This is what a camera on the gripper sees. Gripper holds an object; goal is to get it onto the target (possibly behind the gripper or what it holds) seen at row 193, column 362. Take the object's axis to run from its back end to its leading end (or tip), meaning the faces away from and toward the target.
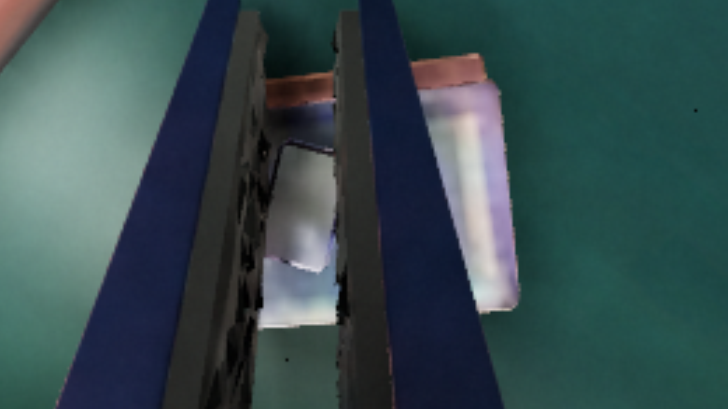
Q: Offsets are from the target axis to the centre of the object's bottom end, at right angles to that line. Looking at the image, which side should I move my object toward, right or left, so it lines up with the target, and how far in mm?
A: Right, 8 mm
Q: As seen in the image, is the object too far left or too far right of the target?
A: Too far left
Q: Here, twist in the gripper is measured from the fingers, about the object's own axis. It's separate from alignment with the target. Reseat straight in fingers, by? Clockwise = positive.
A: -14°
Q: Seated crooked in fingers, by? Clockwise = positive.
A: +14°
